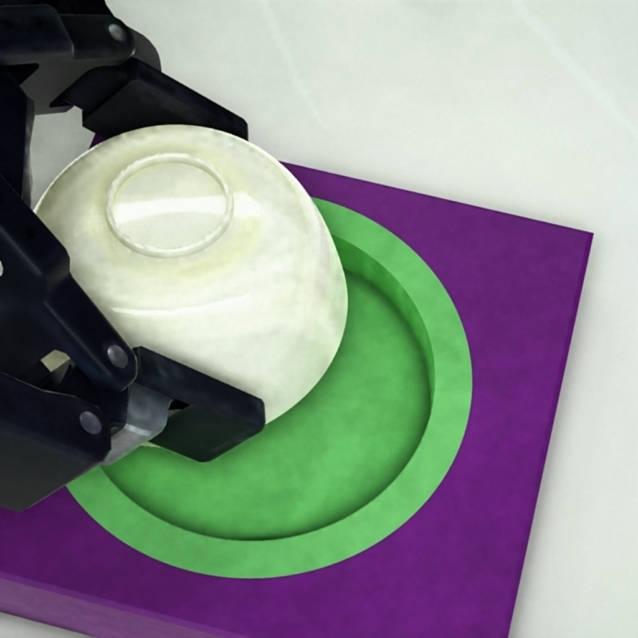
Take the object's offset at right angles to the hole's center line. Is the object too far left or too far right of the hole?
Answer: left
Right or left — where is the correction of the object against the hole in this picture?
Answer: Right
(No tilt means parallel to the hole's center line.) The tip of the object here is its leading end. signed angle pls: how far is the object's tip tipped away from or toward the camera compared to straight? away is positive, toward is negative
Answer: -4°
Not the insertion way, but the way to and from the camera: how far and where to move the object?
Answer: 17.3 mm closer to the camera
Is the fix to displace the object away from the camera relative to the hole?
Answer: No
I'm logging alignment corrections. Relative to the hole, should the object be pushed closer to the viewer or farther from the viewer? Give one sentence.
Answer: It should be pushed closer to the viewer.
